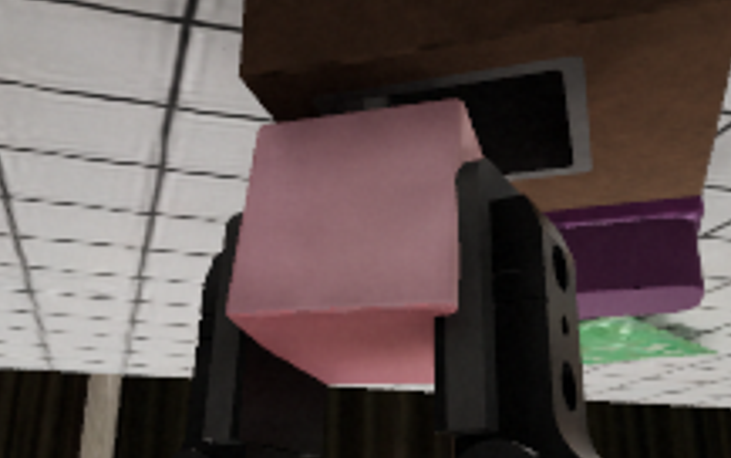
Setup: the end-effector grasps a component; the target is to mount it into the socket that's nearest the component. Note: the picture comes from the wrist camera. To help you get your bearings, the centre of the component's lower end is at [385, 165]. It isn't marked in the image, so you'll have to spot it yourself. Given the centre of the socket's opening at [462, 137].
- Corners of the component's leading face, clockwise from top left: [255, 123], [462, 94], [502, 204], [328, 219]
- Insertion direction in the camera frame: [0.02, -0.94, 0.35]
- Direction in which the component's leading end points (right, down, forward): [0.11, -0.89, 0.45]
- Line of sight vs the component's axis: 58°
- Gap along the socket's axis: 4.3 mm
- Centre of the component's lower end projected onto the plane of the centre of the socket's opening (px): [385, 142]
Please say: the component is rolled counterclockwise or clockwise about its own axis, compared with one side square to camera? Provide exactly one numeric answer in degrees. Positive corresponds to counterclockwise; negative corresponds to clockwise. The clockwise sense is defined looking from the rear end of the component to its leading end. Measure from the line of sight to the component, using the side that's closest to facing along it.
20
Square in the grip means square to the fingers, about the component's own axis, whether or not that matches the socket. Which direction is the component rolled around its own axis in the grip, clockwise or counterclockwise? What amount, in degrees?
Clockwise, 11°
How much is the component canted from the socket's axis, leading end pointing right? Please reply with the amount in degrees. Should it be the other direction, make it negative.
4
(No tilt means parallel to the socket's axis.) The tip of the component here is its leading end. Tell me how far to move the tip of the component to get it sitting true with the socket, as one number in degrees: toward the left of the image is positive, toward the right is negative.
4°
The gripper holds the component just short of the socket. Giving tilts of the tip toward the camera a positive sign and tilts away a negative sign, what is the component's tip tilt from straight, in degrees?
-7°
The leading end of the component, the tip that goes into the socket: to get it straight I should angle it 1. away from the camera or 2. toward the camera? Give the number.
2
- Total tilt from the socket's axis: 8°
